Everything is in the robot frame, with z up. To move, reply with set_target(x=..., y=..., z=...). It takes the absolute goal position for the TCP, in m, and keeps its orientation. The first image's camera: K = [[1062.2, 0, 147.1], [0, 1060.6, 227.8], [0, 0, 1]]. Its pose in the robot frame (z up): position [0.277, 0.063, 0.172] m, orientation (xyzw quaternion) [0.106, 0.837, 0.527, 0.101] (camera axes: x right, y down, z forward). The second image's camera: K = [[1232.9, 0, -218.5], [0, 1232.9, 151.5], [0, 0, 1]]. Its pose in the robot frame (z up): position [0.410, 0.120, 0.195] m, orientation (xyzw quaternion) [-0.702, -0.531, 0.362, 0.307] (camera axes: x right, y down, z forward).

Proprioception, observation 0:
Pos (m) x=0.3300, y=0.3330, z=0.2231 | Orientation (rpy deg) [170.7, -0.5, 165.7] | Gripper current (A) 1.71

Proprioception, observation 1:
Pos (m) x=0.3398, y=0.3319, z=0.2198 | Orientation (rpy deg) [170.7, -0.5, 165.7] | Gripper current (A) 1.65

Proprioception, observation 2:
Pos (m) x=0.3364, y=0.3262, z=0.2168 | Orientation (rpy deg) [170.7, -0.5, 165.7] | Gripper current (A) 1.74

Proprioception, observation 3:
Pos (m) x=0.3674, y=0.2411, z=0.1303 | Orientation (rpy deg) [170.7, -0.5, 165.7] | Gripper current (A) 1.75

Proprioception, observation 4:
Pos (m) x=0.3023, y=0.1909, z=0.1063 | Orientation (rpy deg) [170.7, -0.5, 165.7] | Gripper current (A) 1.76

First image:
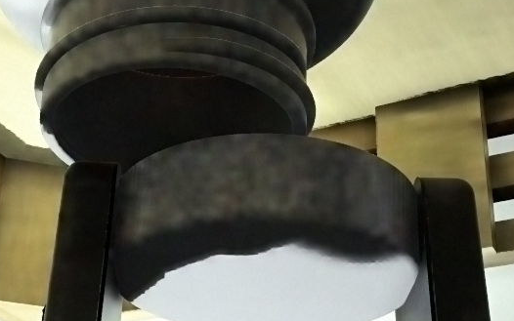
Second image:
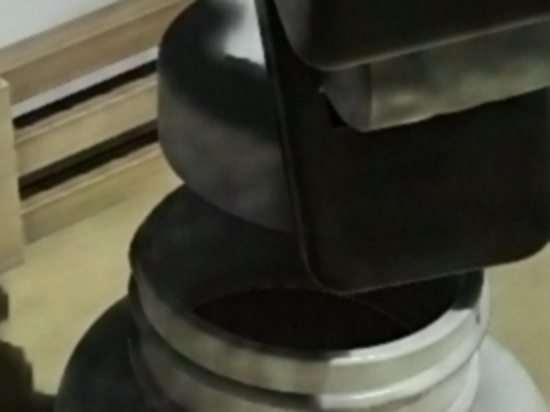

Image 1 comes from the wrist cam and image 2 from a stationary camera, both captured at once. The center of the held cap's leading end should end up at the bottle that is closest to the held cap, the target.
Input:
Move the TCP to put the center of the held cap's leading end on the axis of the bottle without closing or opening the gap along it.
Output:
set_target(x=0.3125, y=0.1807, z=0.1063)

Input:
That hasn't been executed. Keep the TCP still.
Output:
set_target(x=0.3023, y=0.1909, z=0.1063)

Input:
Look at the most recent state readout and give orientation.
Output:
[170.7, -0.5, 165.7]
